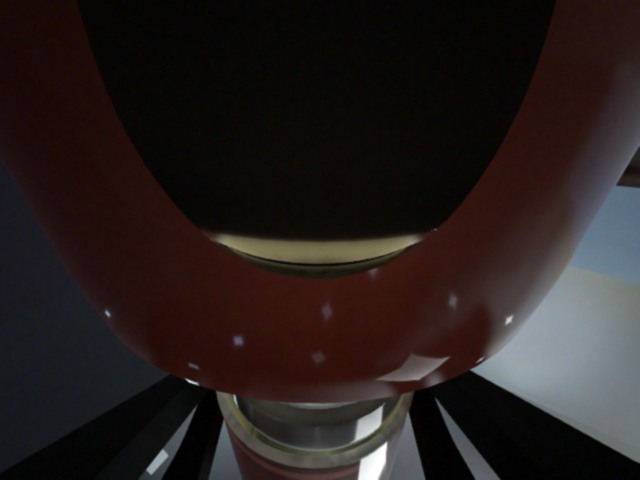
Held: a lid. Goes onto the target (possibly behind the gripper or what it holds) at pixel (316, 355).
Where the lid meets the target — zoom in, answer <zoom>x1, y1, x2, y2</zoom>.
<zoom>90, 130, 440, 480</zoom>
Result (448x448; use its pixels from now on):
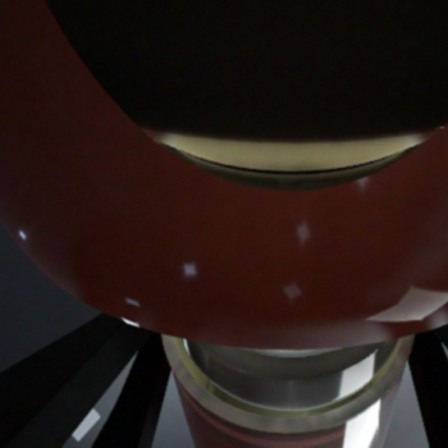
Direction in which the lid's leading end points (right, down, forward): [0.01, -0.89, -0.46]
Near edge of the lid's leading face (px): (286, 431)
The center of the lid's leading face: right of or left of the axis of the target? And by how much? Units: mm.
0 mm
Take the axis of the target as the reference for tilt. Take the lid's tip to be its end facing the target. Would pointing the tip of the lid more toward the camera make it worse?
No
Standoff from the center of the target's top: 9 mm
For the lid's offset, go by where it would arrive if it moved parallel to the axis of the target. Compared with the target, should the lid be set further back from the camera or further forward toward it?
Further forward
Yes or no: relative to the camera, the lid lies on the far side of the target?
Yes
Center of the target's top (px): (290, 288)
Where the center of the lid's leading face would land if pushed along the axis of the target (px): (289, 266)
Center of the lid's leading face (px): (288, 288)
